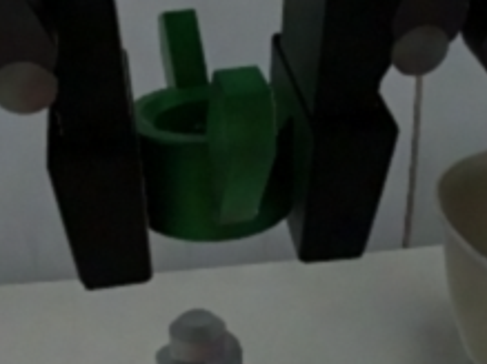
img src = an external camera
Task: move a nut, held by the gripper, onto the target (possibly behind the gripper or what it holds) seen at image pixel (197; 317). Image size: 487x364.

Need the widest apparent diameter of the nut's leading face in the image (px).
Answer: 163 px
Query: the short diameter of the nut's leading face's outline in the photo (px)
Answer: 79 px
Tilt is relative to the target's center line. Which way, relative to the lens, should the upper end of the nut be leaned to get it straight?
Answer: Away from the lens
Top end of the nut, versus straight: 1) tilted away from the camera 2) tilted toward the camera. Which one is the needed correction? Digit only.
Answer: 1
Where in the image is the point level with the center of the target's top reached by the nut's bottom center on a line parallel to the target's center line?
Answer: (215, 319)
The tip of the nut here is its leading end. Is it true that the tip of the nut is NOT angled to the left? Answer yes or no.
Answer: yes
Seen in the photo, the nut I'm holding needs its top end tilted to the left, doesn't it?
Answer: No
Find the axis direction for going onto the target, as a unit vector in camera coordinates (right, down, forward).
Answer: [0.07, 0.91, 0.42]
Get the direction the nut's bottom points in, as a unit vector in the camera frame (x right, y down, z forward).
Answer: [0.11, 0.86, 0.49]
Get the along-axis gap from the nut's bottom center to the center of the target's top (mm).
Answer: 15.3 mm
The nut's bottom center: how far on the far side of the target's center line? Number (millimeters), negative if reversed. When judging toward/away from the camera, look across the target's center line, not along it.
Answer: -0.4
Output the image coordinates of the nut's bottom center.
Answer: (213, 201)
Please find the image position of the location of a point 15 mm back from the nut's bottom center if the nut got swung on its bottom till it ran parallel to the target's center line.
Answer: (209, 67)
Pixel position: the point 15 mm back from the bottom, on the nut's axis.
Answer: (205, 71)
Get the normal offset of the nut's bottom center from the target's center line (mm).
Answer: 2.2 mm
